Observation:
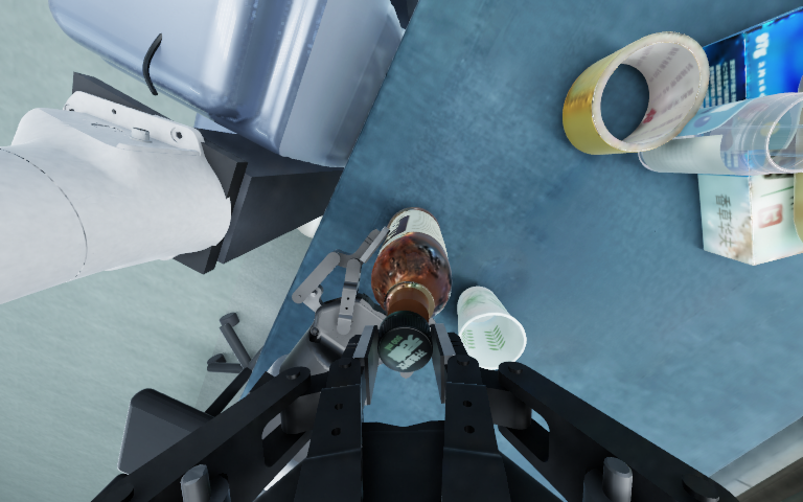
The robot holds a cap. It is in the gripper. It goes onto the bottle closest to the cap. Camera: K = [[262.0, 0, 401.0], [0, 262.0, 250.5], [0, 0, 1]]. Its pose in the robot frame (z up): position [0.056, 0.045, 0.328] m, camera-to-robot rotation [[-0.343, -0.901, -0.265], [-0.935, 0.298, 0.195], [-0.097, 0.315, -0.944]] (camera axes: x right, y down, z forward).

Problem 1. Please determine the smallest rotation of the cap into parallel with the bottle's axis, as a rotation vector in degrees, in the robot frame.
[-5, 0, 0]

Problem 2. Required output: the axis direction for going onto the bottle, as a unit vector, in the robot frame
[0.00, 0.00, -1.00]

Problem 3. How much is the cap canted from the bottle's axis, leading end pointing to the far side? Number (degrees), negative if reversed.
2

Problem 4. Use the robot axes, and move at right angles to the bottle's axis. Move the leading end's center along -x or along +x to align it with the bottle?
+x

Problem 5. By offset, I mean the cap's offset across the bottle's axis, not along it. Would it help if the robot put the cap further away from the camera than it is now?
No

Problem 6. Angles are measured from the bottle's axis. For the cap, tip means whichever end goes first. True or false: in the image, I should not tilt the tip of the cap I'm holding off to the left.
True

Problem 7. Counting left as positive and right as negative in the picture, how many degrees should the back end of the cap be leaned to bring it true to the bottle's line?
5°

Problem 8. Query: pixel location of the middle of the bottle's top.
(408, 317)

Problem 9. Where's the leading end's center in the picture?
(404, 333)

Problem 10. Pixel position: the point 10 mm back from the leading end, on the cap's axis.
(404, 343)

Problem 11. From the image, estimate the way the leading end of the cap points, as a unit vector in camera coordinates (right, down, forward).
[0.01, -0.29, 0.96]

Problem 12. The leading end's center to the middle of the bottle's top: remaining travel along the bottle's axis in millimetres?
3 mm

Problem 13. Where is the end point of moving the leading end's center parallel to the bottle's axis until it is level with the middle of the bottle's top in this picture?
(405, 330)

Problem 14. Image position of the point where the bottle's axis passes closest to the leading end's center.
(407, 320)
